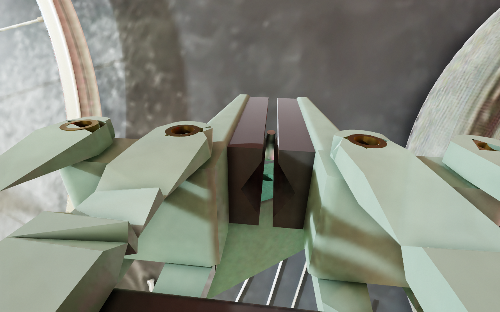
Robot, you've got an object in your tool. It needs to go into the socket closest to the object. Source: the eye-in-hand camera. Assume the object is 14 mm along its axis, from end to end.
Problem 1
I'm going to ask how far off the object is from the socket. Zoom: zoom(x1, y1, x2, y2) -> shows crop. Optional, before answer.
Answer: zoom(220, 100, 320, 200)
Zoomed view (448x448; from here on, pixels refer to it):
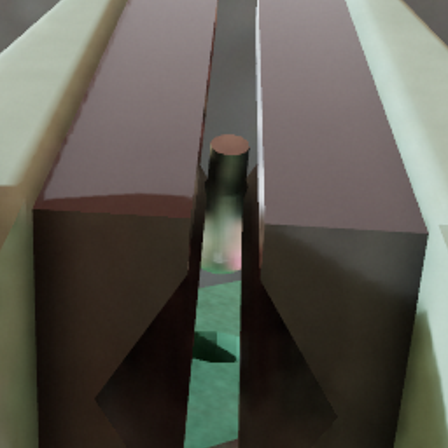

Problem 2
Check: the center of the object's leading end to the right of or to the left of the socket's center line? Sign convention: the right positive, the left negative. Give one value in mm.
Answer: -0.3
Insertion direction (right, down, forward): [-0.06, 0.95, 0.30]

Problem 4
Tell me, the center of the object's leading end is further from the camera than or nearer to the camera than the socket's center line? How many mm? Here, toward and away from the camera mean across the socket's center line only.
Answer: 0.0 mm
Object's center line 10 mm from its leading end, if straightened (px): (228, 161)
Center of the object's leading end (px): (219, 259)

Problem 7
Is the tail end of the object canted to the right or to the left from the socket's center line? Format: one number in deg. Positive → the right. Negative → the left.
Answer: 0.1

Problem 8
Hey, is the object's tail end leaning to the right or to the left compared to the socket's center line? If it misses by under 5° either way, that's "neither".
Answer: neither
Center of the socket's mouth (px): (214, 346)
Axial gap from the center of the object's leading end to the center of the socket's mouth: 9.4 mm

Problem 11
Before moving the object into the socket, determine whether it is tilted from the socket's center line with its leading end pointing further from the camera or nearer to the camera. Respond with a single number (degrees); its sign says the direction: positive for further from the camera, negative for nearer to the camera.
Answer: 21.2

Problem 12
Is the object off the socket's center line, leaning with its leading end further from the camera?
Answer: Yes
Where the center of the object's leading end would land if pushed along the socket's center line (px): (211, 346)
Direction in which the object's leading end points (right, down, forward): [-0.02, 0.78, 0.62]
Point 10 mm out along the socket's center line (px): (222, 253)
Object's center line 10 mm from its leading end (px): (227, 176)
